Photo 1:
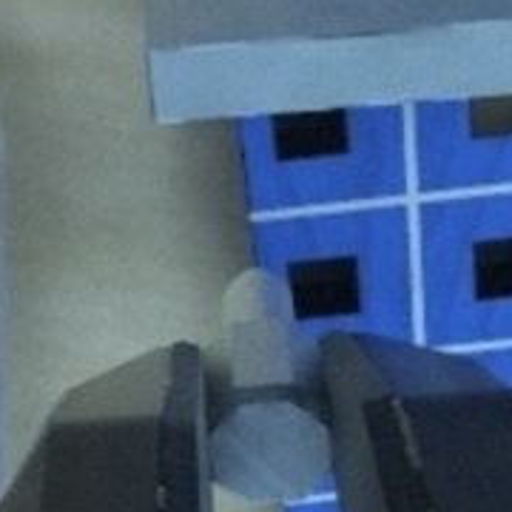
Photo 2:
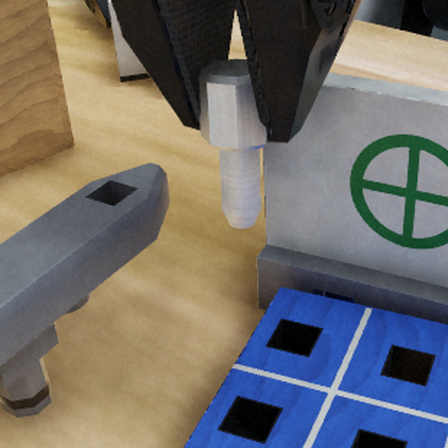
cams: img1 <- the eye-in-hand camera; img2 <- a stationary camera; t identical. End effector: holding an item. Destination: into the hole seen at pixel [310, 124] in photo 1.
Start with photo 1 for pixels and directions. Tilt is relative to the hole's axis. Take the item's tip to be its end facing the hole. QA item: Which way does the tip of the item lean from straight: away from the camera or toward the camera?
The tip leans 4.5° away from the camera.
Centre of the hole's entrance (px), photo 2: [294, 337]
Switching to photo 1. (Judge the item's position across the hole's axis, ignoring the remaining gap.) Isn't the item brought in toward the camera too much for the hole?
No
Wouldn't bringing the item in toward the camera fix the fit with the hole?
Yes
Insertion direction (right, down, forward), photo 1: [0.01, -0.48, 0.88]
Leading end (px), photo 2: [242, 223]
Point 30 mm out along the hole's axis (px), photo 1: [340, 265]
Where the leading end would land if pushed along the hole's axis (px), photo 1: [243, 163]
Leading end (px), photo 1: [256, 286]
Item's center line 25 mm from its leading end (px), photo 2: [236, 79]
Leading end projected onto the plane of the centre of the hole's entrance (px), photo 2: [248, 340]
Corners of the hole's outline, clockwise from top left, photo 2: [282, 320], [321, 329], [307, 355], [267, 345]
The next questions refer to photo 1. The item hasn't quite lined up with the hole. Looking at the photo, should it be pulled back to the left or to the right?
It should be pulled back to the right.
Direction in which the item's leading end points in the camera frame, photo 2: [0.08, 0.80, 0.59]
